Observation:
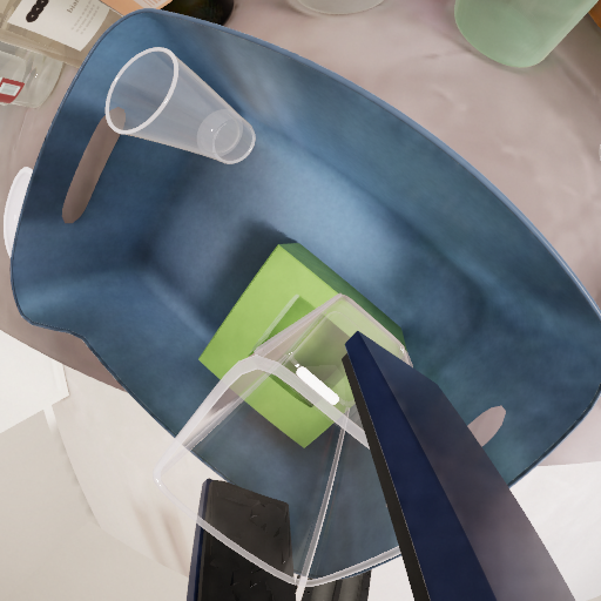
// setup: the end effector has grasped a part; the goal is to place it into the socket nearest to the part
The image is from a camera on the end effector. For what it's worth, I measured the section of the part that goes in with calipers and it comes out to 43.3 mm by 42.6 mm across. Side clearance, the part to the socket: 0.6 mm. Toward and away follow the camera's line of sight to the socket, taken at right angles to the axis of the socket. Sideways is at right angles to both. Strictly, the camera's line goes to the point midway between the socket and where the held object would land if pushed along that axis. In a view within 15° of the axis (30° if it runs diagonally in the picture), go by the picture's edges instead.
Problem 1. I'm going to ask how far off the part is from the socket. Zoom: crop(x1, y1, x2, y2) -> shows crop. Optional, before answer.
crop(120, 160, 490, 530)
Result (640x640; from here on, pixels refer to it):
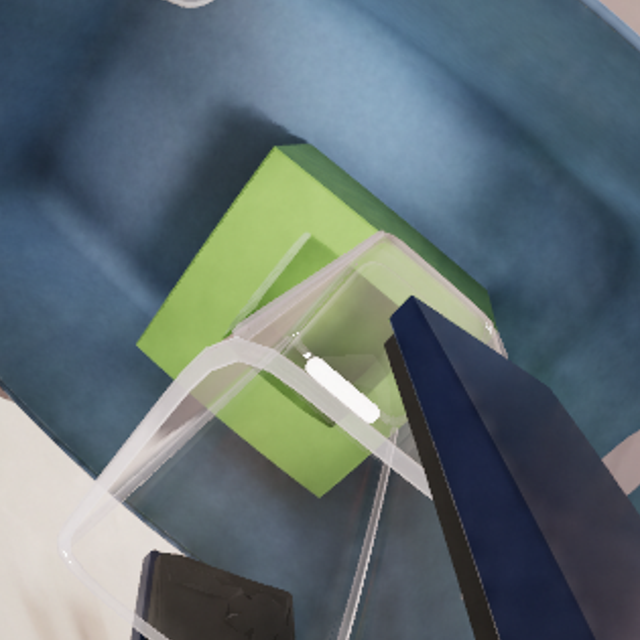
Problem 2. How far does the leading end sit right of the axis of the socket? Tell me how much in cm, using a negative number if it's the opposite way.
1.71
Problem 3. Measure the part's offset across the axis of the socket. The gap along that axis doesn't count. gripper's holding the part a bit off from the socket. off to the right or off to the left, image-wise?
to the right
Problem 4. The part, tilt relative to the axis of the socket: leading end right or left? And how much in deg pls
right, 1°
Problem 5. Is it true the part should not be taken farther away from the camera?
No
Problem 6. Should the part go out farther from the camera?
Yes
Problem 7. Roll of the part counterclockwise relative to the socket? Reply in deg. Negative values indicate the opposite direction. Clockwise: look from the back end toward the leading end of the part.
-1
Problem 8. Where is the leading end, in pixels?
[390, 333]
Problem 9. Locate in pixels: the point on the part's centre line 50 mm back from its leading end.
[355, 429]
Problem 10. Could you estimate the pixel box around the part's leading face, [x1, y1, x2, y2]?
[284, 222, 503, 430]
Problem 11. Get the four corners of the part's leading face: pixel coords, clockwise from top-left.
[382, 222], [503, 328], [396, 430], [284, 335]
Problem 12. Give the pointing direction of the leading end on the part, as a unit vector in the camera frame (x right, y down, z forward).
[0.25, -0.17, 0.95]
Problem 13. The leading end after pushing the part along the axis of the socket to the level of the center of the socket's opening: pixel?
[393, 323]
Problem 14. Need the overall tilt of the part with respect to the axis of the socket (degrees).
1°
